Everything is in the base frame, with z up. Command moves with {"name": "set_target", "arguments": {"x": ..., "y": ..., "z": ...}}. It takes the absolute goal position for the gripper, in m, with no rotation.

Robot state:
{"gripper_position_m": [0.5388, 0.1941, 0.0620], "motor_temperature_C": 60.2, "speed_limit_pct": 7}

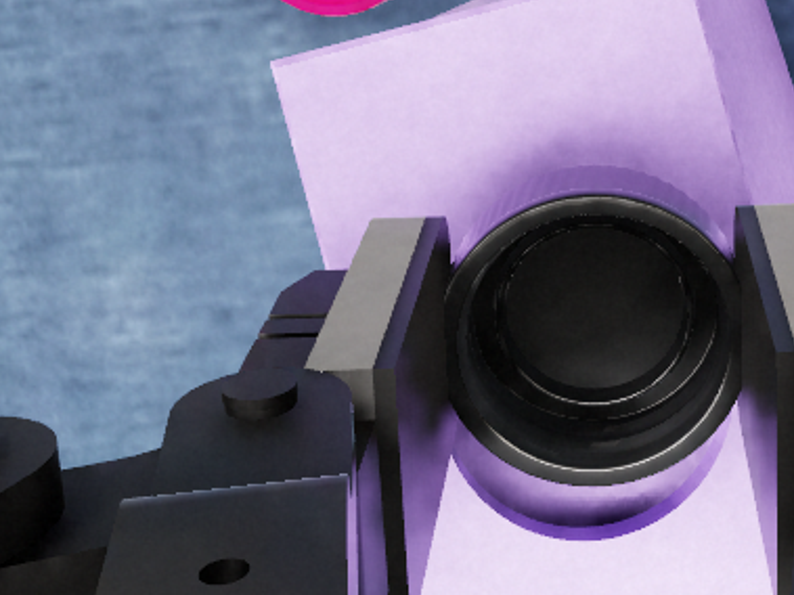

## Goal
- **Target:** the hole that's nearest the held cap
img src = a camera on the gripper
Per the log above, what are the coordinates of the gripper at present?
[0.5388, 0.1941, 0.0620]
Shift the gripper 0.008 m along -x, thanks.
{"name": "set_target", "arguments": {"x": 0.5308, "y": 0.1941, "z": 0.0620}}
